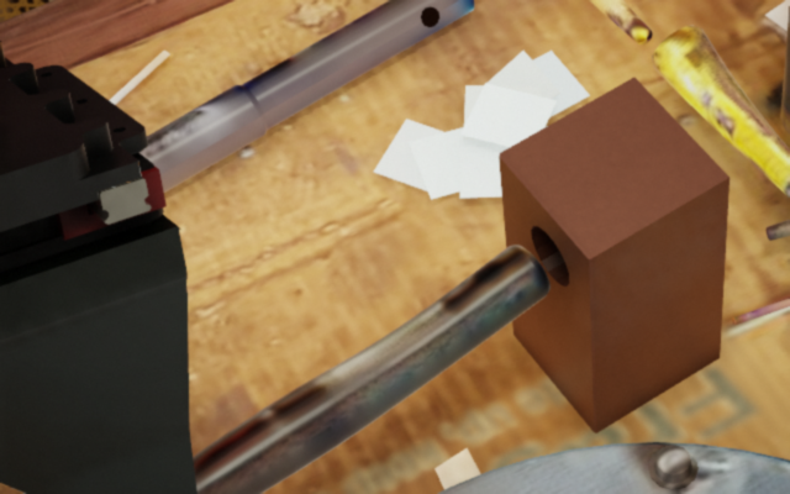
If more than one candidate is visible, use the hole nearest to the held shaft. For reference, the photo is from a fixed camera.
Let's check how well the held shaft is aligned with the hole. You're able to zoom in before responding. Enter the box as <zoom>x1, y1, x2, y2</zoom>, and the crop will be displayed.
<zoom>310, 110, 650, 450</zoom>
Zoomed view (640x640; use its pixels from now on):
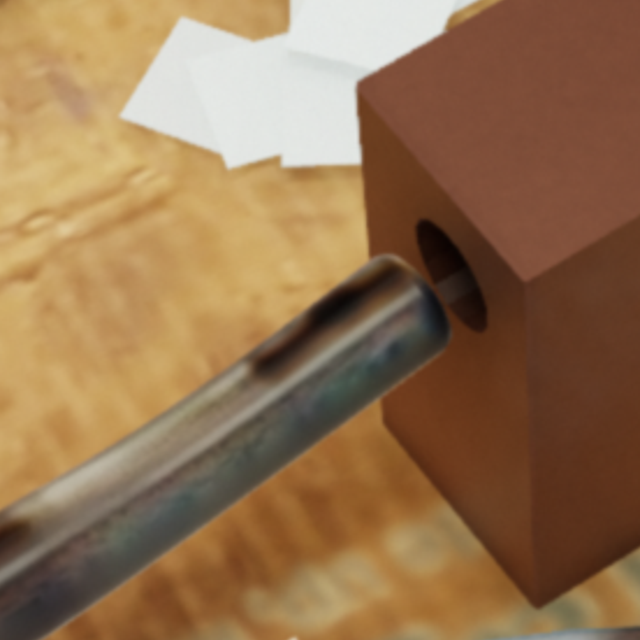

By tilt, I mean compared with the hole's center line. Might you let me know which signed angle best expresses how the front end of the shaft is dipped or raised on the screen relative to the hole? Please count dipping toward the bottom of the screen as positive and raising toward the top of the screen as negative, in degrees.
-3°

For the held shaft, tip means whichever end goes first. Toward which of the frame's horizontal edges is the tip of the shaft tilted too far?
Toward the top edge

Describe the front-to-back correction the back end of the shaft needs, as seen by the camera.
Leaning away from the camera

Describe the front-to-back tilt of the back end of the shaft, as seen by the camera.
Leaning toward the camera
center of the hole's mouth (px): (451, 276)
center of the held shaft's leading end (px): (426, 293)
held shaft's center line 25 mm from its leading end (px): (260, 405)
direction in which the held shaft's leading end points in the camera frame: [0.80, -0.52, 0.29]
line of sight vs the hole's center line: 72 degrees
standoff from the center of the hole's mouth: 3.7 mm
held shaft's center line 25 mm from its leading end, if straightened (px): (251, 396)
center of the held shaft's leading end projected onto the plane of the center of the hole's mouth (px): (452, 278)
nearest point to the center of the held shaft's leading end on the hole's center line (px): (426, 290)
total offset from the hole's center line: 0.4 mm
